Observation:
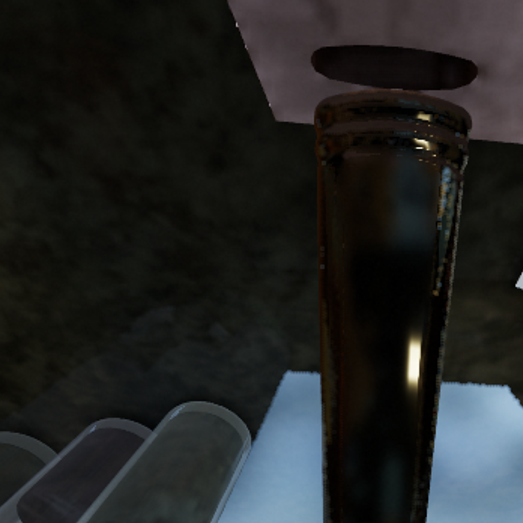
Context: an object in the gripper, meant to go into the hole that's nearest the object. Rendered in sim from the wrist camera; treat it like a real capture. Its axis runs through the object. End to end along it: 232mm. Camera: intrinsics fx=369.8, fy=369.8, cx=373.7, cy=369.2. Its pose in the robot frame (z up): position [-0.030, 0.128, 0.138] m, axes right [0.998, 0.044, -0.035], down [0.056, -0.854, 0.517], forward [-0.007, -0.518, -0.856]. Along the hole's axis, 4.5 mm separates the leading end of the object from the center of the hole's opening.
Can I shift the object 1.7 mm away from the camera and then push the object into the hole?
Not yet. Swing the object's tail end 4 degrees away from the camera, pivoting on its leading end. Then make that move, and push it straight in.
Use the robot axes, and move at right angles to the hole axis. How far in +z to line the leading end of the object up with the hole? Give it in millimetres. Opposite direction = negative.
-1.6
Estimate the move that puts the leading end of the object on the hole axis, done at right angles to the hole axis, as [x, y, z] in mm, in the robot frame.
[-0.2, -0.6, -1.6]
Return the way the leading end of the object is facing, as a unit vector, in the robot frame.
[-0.01, 0.92, -0.39]
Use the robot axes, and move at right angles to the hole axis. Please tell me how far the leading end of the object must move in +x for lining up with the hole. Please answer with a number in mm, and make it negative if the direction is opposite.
-0.2
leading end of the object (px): (394, 100)
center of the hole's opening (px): (394, 69)
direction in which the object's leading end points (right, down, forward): [0.04, -0.99, -0.14]
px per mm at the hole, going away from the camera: 4.3
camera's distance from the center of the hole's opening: 6.5 cm
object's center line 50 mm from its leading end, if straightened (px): (374, 447)
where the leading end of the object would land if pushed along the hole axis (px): (396, 62)
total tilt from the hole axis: 4 degrees
